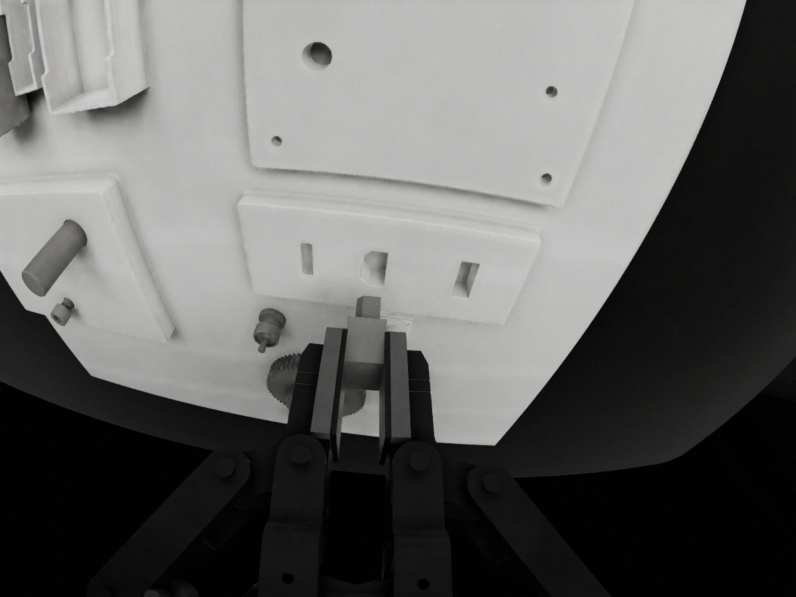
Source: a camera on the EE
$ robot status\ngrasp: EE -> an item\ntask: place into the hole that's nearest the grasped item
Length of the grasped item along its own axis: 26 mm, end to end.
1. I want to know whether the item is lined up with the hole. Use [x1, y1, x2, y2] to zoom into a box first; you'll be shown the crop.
[240, 210, 470, 440]
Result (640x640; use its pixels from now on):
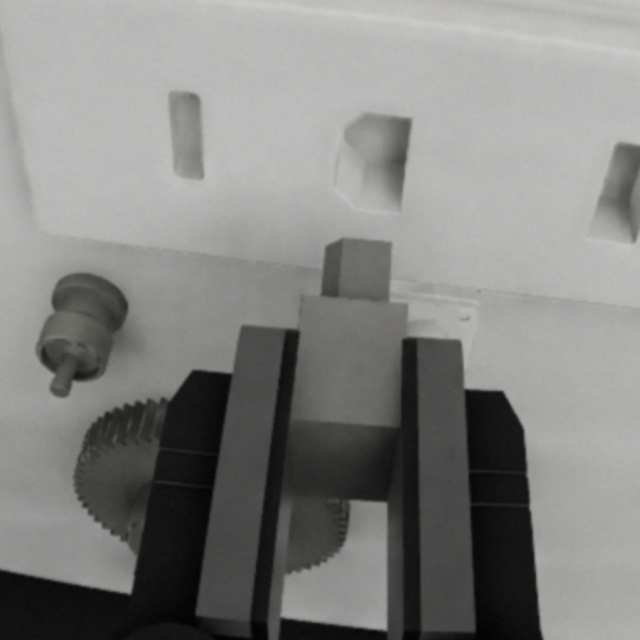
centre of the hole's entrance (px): x=371, y=164
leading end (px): x=355, y=277
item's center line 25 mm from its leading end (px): x=342, y=457
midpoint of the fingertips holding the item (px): x=344, y=427
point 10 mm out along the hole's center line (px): x=363, y=213
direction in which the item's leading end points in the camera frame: [0.02, -0.80, 0.59]
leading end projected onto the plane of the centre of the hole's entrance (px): x=374, y=156

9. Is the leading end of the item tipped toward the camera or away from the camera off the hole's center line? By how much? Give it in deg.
toward, 7°

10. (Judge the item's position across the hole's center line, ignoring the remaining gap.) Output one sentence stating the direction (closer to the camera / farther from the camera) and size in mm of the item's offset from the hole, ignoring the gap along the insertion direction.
The item is 1.8 mm closer to the camera.

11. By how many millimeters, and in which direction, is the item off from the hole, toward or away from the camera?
1.8 mm toward the camera
